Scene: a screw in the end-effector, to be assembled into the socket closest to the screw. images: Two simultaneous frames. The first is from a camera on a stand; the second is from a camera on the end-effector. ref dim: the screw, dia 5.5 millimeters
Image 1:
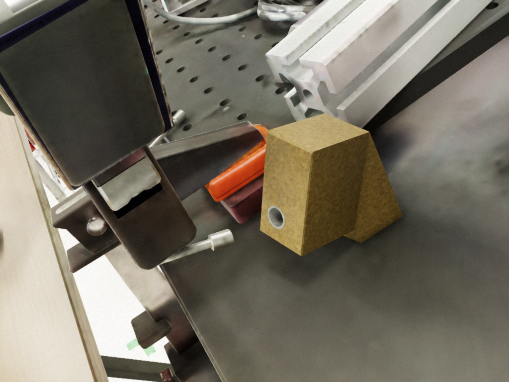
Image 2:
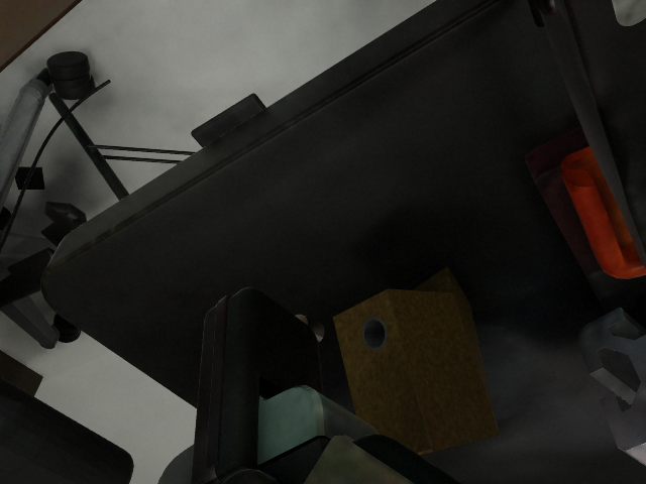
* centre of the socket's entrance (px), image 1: (275, 217)
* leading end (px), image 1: (230, 236)
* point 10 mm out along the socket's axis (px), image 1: (255, 226)
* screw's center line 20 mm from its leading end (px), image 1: (174, 254)
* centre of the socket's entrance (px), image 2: (374, 333)
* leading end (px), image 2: (315, 333)
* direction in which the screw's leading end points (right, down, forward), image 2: [0.54, 0.34, 0.77]
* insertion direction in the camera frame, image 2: [0.74, 0.10, 0.67]
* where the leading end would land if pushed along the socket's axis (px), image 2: (375, 332)
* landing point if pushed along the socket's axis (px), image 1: (275, 217)
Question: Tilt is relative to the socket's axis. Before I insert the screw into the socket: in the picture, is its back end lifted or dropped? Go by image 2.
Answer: Lifted
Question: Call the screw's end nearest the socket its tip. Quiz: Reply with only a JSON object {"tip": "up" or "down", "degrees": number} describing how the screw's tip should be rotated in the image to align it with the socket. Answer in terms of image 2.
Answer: {"tip": "up", "degrees": 13}
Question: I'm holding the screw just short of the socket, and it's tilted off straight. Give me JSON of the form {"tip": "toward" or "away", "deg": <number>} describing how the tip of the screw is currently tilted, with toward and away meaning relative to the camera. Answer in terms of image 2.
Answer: {"tip": "away", "deg": 14}
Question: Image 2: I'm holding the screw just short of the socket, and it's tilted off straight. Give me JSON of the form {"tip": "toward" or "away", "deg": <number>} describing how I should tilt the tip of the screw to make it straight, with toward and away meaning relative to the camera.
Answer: {"tip": "toward", "deg": 14}
